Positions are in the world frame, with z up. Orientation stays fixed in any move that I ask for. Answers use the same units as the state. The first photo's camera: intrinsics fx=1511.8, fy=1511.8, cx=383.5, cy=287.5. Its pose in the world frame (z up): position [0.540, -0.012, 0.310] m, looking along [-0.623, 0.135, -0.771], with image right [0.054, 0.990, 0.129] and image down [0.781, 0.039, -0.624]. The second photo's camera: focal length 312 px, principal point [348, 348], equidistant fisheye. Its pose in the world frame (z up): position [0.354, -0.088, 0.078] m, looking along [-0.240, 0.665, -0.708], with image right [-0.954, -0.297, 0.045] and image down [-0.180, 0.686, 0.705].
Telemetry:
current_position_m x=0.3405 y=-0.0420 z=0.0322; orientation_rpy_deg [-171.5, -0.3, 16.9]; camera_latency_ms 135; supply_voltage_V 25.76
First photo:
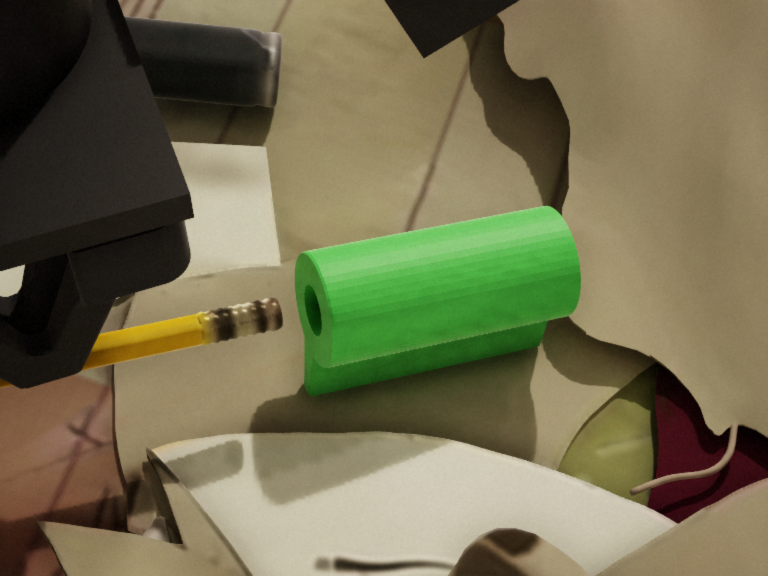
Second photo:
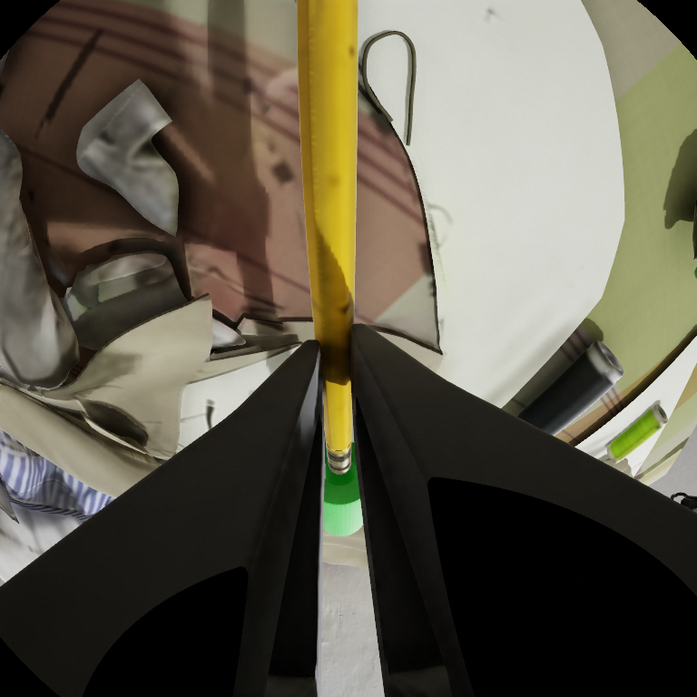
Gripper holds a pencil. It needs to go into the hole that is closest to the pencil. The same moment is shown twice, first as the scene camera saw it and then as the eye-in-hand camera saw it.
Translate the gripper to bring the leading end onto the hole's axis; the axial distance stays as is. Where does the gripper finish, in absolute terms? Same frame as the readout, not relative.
x=0.3406 y=-0.0420 z=0.0307
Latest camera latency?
135 ms
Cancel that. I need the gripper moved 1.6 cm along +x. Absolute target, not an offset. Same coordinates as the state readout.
x=0.3565 y=-0.0420 z=0.0322
